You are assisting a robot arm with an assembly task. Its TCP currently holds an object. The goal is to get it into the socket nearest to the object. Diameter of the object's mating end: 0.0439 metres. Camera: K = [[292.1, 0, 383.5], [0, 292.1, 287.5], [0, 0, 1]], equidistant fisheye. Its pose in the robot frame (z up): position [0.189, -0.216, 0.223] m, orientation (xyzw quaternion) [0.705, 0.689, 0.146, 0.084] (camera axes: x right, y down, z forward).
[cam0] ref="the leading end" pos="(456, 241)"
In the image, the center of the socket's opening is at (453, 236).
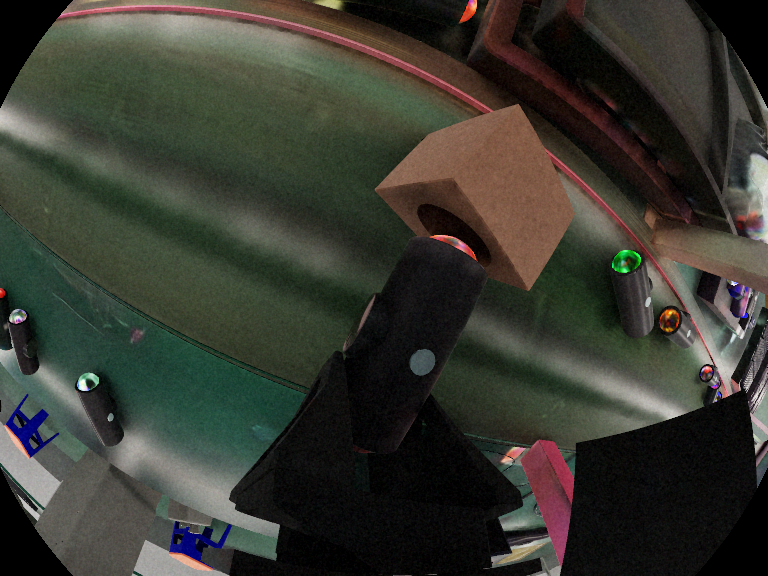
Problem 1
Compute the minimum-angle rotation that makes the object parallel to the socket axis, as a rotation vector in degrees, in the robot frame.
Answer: [5, 2, -10]
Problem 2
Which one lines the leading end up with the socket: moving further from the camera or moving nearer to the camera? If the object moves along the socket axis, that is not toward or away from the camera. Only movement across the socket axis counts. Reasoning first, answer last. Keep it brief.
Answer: Leading end at (456, 241), socket at (453, 236)
Gap along the axis ≈ 2.2 mm
Pushed straight in, it lands at (459, 238)
Its miss has a component of 2.6 px nearer to the camera
Scale that way ≈ 0.68 px/mm
Offset = 2.6 / 0.68 = 3.8 mm
=> further
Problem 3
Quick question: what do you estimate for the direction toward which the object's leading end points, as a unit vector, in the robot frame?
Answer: [-0.79, 0.51, -0.34]
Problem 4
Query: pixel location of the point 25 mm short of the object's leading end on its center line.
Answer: (435, 284)
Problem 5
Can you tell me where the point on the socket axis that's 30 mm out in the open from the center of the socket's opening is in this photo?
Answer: (417, 280)
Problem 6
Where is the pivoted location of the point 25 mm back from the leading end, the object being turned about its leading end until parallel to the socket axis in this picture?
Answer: (427, 279)
